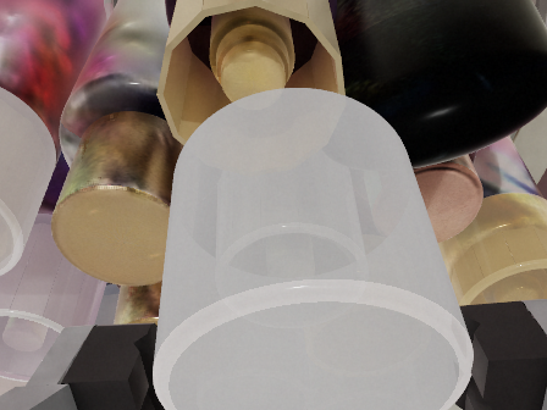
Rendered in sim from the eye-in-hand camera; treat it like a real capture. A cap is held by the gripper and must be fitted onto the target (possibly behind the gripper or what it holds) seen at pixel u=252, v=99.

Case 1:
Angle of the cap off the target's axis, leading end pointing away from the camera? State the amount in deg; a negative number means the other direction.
-1
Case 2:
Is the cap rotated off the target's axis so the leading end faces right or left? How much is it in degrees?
1° left
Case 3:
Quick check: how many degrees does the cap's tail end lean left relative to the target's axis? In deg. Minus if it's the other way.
-1
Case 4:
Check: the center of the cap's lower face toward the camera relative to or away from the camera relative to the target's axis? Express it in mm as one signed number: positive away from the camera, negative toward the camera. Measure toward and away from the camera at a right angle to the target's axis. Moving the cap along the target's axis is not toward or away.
7.3
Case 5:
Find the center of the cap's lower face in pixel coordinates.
(292, 197)
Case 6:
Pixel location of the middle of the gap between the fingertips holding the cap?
(305, 342)
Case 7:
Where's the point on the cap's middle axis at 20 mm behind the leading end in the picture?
(298, 268)
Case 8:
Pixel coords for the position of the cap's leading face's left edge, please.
(174, 202)
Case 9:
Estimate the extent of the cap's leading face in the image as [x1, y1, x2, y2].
[172, 87, 410, 276]
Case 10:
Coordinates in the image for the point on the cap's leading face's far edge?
(292, 277)
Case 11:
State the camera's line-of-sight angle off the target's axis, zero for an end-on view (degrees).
29
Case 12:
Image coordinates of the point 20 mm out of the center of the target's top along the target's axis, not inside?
(252, 149)
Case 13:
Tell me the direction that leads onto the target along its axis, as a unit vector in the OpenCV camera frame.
[-0.03, -0.75, 0.66]
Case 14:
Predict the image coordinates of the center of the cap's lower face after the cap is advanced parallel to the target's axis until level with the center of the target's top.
(287, 126)
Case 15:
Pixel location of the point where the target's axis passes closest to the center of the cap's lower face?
(252, 169)
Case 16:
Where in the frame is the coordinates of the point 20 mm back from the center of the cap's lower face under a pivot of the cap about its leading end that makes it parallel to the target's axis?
(297, 267)
